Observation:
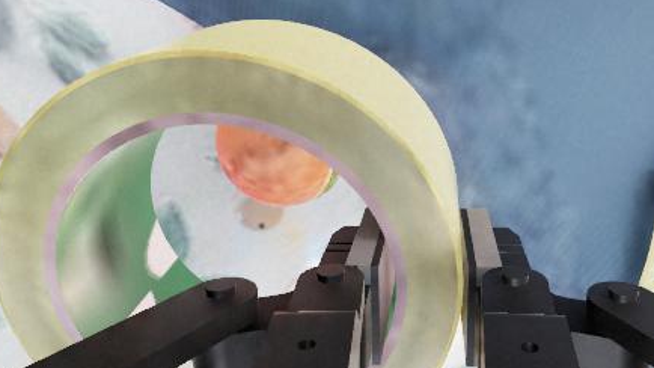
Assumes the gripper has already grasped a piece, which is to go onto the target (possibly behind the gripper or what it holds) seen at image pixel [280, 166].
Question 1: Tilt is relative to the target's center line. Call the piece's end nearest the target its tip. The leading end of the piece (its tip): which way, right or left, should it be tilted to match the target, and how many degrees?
Left, 10°
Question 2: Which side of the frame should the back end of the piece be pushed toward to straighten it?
Right
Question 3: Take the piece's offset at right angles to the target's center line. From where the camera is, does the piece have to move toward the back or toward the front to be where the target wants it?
back
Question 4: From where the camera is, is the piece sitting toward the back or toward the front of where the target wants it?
front
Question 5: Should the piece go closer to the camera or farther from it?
Farther
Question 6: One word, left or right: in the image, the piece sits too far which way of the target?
right
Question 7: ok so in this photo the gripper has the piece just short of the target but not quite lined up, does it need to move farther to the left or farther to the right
farther to the left
